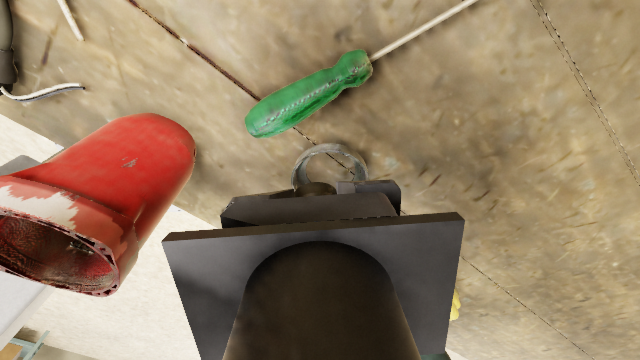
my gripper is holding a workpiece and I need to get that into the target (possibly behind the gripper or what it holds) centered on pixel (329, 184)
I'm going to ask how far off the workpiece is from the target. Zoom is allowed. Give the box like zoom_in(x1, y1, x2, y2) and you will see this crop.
zoom_in(260, 100, 420, 260)
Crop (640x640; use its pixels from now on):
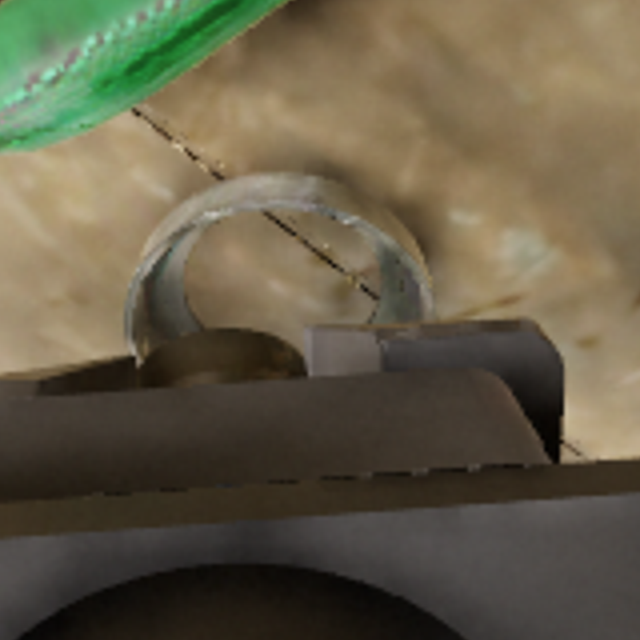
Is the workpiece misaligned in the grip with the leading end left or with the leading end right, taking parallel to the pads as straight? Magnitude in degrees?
Can't tell exactly from this view: probably between 24 degrees left and 66 degrees right. I'd look again from closer, or from another side.
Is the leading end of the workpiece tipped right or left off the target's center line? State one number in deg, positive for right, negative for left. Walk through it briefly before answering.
Leading end at (222, 374)
10 mm back along its center line: (225, 422)
If it were straight, that would be at (218, 412)
The difference has a component of 7.3 px right
At about 5.63 px/mm, that's 7.3 / 5.63 = 1.3 mm
Its back end leans asin(1.3 / 10) = 7° that way, so its leading end points left
Answer: -7
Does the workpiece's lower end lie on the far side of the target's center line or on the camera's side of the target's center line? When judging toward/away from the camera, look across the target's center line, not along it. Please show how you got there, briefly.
Leading end at (222, 374), target at (279, 336)
Gap along the axis ≈ 17.6 mm
Pushed straight in, it lands at (228, 316)
Its miss has a component of 16.3 px towards the camera
Scale that way ≈ 3.95 px/mm
Offset = 16.3 / 3.95 = 4.1 mm
Answer: camera's side
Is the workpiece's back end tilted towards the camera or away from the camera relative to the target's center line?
away
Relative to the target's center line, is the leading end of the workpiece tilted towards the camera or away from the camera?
towards
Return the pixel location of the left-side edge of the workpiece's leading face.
(135, 378)
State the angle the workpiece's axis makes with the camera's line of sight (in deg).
58 degrees
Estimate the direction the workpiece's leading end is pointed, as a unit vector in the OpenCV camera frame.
[-0.06, -0.82, 0.57]
